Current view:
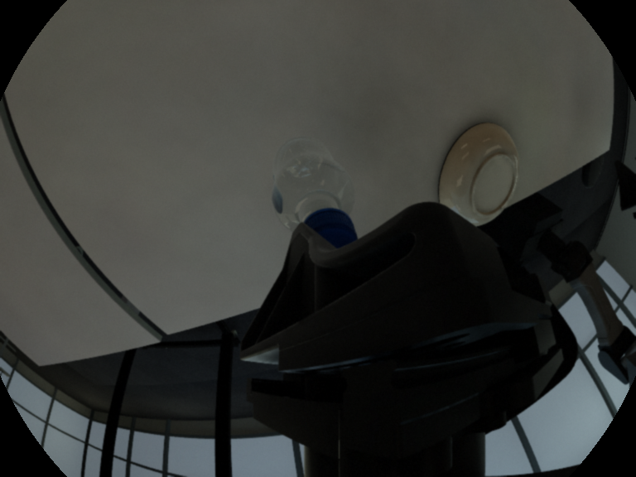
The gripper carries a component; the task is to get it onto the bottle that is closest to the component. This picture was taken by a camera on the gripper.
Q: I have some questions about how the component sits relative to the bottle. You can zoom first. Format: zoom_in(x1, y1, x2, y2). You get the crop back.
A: zoom_in(270, 180, 370, 280)
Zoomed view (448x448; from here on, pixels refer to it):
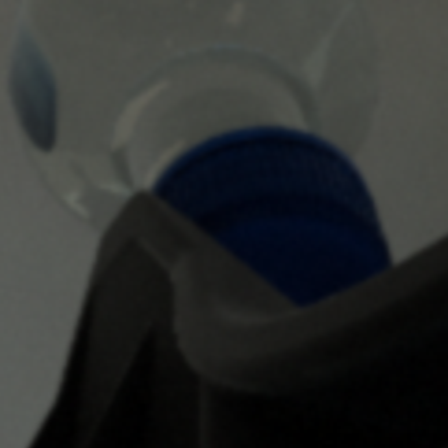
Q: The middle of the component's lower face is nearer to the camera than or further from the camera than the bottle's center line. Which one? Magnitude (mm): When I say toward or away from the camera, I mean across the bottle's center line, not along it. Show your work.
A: Leading end at (256, 224), bottle at (236, 203)
Gap along the axis ≈ 1.7 mm
Pushed straight on, it lands at (254, 217)
Its miss has a component of 18.6 px further from the camera
Scale that way ≈ 6.08 px/mm
Offset = 18.6 / 6.08 = 3.1 mm
Answer: further, 3.1 mm
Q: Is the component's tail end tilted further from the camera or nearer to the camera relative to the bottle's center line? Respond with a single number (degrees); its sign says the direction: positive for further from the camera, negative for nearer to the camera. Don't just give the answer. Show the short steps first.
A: If it were straight, the component would be seen about 34° from end-on
It's seen about 39° from end-on
Its tail end leans 39 - 34 = 5° further from the camera, so its leading end points nearer to the camera
Answer: 5
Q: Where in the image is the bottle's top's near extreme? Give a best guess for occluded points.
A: (208, 122)
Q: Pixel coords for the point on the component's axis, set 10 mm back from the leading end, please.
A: (267, 270)
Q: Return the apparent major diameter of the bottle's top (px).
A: 194 px
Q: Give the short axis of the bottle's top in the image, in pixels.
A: 162 px
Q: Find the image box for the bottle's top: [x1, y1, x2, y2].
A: [141, 117, 329, 283]
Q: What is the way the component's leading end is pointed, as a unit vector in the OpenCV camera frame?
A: [-0.11, -0.64, 0.76]
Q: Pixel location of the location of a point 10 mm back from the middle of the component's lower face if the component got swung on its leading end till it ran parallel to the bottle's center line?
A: (271, 264)
